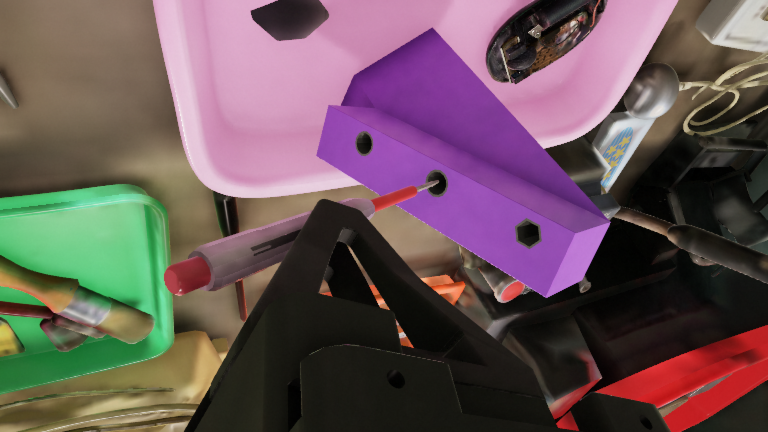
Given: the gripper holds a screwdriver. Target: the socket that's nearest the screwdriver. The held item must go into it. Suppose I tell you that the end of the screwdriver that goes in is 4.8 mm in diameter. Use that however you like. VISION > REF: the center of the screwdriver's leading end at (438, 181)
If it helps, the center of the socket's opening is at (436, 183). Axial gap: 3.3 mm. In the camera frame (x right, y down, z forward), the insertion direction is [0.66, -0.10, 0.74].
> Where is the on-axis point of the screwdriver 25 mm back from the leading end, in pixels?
(408, 192)
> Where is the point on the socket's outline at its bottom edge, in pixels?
(437, 195)
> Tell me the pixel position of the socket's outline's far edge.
(427, 184)
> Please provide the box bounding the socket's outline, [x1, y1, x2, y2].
[427, 171, 446, 194]
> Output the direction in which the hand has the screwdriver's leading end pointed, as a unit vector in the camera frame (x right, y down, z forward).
[0.55, -0.23, 0.80]
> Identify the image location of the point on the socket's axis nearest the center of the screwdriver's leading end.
(432, 183)
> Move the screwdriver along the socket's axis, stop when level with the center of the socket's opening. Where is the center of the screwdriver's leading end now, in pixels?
(442, 180)
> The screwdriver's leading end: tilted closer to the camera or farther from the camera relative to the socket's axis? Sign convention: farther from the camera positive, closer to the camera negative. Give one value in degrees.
7
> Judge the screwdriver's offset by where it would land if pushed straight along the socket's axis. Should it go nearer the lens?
No
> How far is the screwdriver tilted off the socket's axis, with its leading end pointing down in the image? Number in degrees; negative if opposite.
-8
